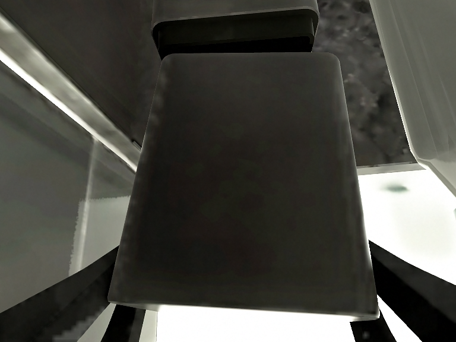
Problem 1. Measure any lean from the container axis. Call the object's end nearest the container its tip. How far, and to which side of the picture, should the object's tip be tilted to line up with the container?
4.8° to the left
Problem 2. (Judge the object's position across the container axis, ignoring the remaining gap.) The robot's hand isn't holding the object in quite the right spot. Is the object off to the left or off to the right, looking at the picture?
It's off to the right.
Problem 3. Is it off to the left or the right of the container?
right
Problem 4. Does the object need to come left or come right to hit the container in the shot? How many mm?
Left, 4 mm
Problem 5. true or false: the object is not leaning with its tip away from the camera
false
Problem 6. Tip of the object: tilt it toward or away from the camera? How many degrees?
Toward, 6.2°
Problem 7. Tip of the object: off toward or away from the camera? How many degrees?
Away, 6.2°
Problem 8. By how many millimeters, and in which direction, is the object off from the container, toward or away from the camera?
1 mm away from the camera
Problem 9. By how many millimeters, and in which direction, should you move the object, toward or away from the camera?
1 mm toward the camera
